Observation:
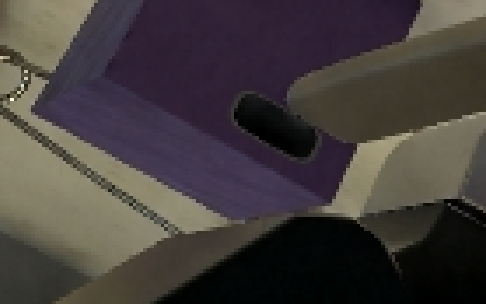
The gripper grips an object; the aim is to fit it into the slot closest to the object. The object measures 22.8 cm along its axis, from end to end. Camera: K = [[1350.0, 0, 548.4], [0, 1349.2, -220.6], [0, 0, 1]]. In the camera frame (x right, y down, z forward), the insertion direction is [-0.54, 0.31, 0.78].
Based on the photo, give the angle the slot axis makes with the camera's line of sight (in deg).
22.9°
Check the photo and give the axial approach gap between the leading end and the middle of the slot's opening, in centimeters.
3.07 cm
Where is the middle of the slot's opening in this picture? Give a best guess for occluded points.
(276, 126)
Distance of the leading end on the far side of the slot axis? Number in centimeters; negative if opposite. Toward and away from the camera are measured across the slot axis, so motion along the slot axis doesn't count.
-0.55
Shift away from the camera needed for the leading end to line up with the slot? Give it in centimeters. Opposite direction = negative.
0.55
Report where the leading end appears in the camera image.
(320, 113)
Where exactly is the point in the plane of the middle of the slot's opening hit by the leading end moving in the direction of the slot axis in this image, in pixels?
(246, 135)
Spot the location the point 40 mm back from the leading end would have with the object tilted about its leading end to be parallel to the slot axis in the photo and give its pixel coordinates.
(447, 76)
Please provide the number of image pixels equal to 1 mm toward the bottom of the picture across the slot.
5.9
